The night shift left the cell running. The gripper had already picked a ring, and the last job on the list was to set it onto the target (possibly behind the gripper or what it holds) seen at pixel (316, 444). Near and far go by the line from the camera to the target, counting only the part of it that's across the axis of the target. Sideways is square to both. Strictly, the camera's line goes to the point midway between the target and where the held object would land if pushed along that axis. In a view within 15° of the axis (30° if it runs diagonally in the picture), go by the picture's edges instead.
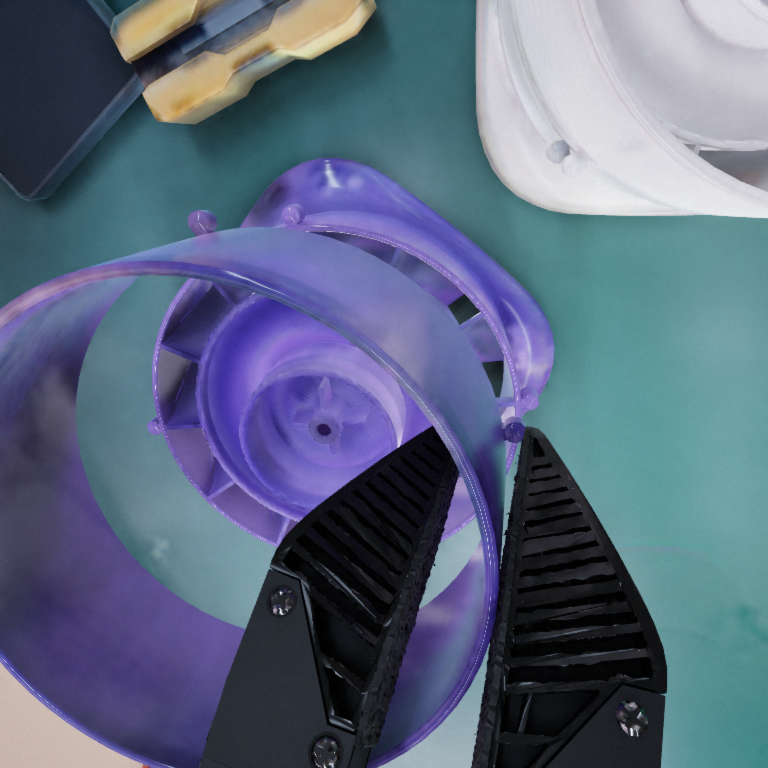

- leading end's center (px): (276, 460)
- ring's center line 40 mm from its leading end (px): (214, 541)
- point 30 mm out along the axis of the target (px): (288, 503)
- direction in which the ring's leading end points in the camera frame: [0.14, -0.29, 0.95]
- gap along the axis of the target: 14.7 mm
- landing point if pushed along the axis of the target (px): (291, 435)
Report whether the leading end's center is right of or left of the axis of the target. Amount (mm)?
left, 8.3 mm
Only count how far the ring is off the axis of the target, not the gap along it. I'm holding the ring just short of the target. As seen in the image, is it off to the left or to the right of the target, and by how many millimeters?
To the left, 8.3 mm
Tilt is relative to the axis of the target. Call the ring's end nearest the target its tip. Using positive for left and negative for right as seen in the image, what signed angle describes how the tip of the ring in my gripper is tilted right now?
-4°
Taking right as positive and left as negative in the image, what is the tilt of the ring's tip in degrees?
4°
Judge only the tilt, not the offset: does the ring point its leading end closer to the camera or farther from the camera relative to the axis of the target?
farther
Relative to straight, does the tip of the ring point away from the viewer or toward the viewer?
away
